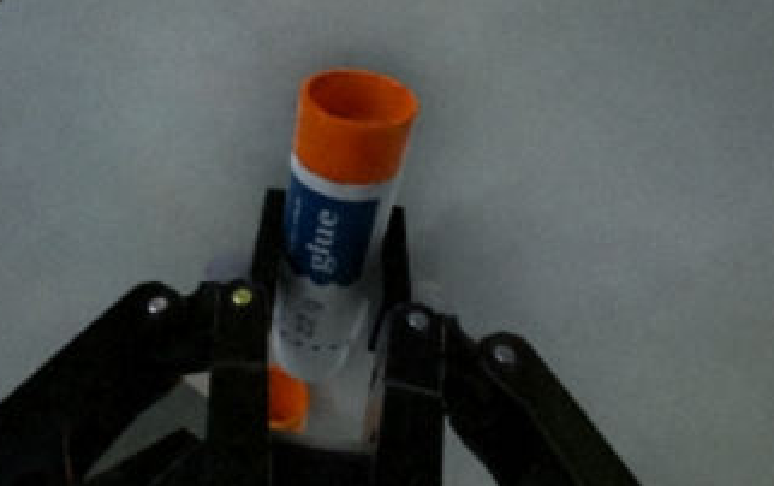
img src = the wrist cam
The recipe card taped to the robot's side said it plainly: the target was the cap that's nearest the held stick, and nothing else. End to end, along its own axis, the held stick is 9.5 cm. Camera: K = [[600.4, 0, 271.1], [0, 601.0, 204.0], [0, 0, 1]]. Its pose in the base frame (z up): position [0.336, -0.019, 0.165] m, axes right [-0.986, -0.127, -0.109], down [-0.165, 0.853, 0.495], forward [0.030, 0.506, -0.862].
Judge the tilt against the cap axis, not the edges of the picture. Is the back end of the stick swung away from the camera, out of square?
No
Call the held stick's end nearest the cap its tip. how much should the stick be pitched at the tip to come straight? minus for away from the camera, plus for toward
+8°
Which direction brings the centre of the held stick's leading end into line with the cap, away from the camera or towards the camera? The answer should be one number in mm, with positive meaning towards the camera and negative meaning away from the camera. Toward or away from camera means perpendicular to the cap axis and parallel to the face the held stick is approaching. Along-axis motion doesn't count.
-3
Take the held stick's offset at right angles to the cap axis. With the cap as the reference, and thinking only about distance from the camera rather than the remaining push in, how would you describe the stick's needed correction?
Further from the camera
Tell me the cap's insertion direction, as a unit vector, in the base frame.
[-0.02, 1.00, 0.00]
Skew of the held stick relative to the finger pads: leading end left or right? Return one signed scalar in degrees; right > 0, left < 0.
0
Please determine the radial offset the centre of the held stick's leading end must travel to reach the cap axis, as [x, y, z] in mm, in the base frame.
[10.0, 0.2, -3.9]
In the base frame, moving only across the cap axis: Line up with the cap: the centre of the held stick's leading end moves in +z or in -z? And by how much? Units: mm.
-z, 4 mm
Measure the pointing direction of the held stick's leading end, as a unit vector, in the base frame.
[-0.02, 0.99, -0.14]
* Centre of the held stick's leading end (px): (308, 354)
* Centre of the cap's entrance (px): (271, 393)
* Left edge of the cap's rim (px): (237, 386)
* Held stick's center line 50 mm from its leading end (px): (330, 241)
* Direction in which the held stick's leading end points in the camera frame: [-0.09, 0.78, 0.62]
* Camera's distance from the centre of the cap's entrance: 22.4 cm
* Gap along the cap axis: 25 mm
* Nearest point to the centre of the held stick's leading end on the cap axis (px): (279, 341)
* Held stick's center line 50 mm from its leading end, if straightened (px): (332, 226)
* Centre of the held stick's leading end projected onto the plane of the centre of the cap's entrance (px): (298, 406)
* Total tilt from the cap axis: 8°
